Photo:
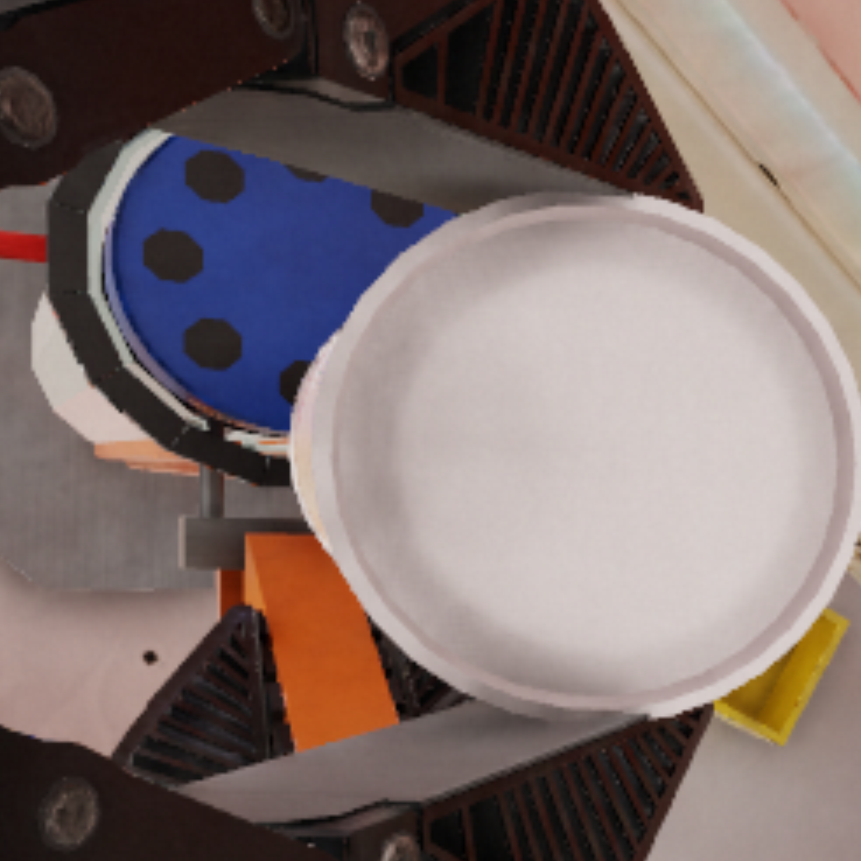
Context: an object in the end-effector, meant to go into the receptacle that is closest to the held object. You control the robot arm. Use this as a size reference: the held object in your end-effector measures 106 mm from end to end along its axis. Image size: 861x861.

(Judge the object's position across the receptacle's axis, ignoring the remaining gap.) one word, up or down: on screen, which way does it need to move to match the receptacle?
up

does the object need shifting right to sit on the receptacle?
no

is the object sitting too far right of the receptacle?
yes
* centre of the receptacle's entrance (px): x=309, y=275
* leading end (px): x=488, y=453
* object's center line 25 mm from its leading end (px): x=509, y=454

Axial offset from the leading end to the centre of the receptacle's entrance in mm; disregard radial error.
Unclear from nearly end-on: roughly 4 to 37 mm. A look from the side would settle it.
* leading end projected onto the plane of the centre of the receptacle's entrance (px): x=445, y=453
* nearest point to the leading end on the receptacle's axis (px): x=342, y=257
